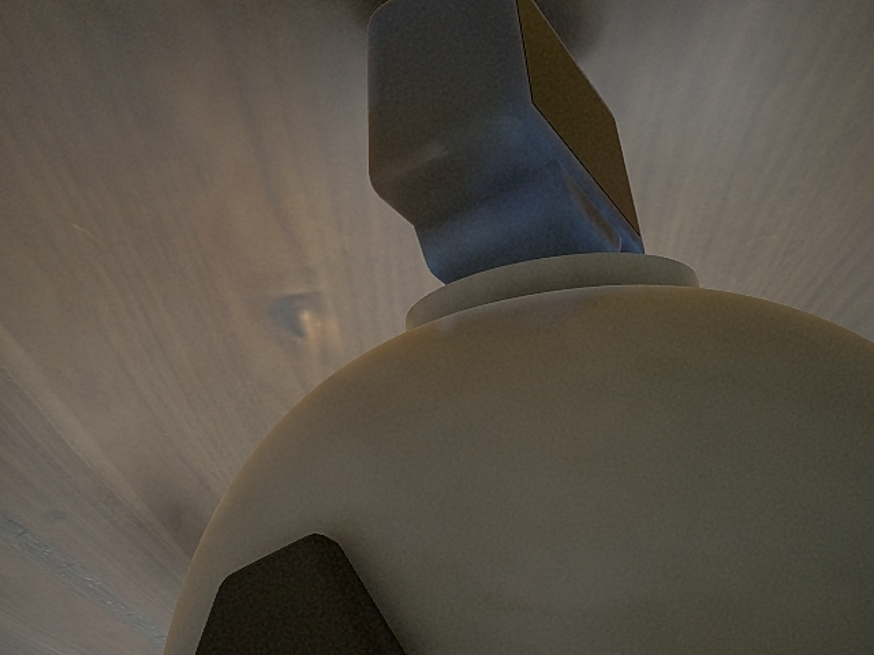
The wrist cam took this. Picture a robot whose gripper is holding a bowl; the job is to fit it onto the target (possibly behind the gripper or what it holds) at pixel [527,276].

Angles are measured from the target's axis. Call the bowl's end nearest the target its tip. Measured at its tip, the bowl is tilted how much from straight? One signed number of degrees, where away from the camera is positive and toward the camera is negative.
-15°

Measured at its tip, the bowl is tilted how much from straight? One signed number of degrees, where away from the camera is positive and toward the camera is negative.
-15°

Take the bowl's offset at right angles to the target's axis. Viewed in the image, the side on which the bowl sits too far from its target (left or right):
Right
